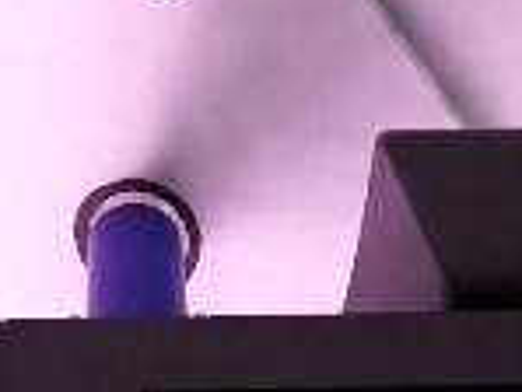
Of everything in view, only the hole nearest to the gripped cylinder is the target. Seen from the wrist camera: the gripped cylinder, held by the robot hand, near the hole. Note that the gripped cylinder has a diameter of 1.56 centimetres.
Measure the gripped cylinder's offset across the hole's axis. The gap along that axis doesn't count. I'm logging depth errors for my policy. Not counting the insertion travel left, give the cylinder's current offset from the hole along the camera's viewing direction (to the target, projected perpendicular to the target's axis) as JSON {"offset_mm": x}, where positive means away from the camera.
{"offset_mm": -2}
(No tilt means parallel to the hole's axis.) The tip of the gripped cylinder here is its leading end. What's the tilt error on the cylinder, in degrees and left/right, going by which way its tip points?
9° left
